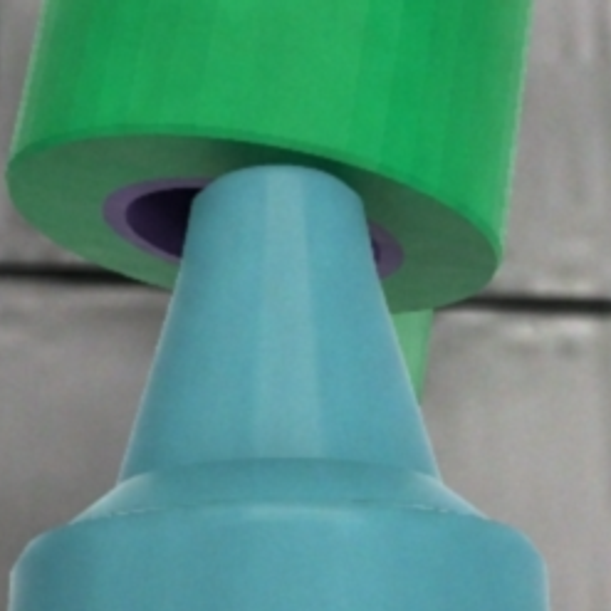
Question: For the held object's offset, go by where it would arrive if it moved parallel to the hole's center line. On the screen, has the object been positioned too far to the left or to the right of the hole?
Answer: It has been positioned too far to the right.
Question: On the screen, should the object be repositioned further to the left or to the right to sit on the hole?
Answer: It should be repositioned further to the left.
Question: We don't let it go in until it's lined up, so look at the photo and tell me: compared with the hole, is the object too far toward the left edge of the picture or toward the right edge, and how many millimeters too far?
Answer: Toward the right edge, 1.2 mm
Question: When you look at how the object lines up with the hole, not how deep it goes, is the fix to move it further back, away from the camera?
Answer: Yes
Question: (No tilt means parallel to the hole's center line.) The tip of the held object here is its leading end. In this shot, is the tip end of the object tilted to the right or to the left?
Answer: It's tilted to the left.
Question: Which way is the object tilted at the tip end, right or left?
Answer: Left
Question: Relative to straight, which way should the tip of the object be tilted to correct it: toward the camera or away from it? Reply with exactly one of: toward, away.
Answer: toward
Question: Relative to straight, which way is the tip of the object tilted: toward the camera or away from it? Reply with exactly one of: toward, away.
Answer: away
